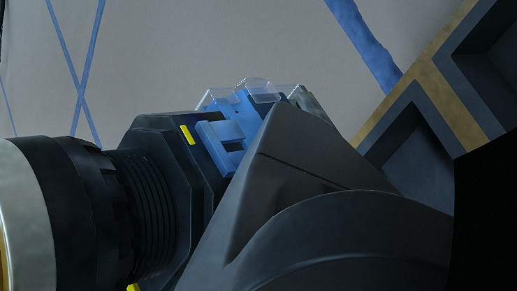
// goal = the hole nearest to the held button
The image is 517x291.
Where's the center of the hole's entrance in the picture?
(399, 189)

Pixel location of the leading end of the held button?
(294, 177)

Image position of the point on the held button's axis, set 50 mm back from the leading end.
(70, 225)

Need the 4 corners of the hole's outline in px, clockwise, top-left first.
(411, 99), (477, 196), (388, 270), (339, 183)

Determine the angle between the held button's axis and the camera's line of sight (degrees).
45°

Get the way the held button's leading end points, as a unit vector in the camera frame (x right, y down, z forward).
[0.72, -0.10, 0.69]

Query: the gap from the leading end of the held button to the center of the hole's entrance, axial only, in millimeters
32.6 mm

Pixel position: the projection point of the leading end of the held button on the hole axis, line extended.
(292, 214)

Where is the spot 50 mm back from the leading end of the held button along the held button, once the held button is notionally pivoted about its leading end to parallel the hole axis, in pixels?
(51, 224)

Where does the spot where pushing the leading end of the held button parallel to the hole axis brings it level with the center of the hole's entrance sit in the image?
(402, 157)

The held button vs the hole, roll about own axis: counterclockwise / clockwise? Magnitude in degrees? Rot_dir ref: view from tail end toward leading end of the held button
counterclockwise, 1°

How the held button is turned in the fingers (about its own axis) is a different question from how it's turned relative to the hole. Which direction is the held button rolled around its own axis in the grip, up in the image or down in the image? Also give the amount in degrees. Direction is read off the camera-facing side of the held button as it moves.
down, 6°

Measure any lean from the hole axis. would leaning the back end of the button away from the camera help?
yes

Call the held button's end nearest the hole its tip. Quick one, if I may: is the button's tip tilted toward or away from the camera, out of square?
Away

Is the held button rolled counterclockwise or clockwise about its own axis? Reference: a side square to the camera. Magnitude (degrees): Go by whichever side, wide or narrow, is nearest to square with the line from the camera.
counterclockwise, 28°

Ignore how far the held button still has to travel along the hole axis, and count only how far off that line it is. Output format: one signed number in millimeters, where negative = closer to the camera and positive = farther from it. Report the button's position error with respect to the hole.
-3.5

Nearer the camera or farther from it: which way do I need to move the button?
Farther from it.

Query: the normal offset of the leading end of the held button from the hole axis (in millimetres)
8.2 mm
